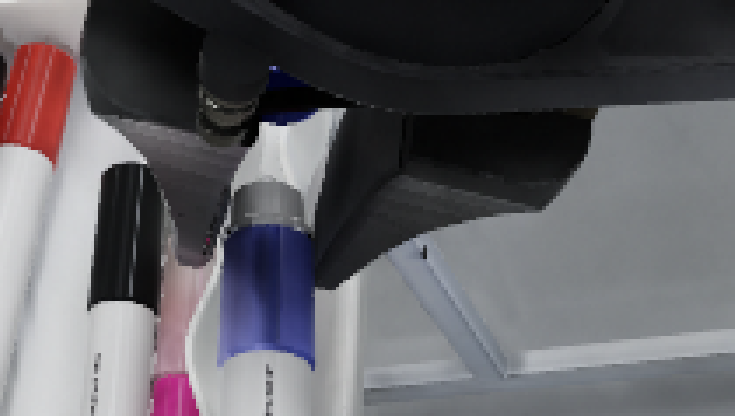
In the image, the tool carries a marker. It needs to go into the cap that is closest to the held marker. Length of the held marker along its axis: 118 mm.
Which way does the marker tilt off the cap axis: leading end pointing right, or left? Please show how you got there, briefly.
Leading end at (268, 177)
30 mm back along its center line: (265, 323)
If it were straight, that would be at (252, 312)
The difference has a component of 14.9 px right
At about 5.63 px/mm, that's 14.9 / 5.63 = 2.6 mm
Its rear end leans asin(2.6 / 30) = 5° that way, so its leading end points left
=> left

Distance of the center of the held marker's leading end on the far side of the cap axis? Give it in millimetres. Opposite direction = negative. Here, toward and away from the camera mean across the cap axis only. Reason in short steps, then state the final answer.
Leading end at (268, 177), cap at (278, 98)
Gap along the axis ≈ 22.0 mm
Pushed straight in, it lands at (278, 86)
Its miss has a component of 11.5 px towards the camera
Scale that way ≈ 3.66 px/mm
Offset = 11.5 / 3.66 = 3.1 mm
=> -3.1

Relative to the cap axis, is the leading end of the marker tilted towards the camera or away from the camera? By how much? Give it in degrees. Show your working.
If it were straight, the marker would be seen about 51° from end-on
It's seen about 58° from end-on
Its rear end leans 58 - 51 = 7° away from the camera, so its leading end points towards the camera
=> towards, 7 degrees
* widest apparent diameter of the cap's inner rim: 75 px
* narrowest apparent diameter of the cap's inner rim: 53 px
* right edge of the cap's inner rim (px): (316, 102)
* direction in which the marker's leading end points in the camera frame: [0.02, -0.95, 0.30]
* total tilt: 9 degrees
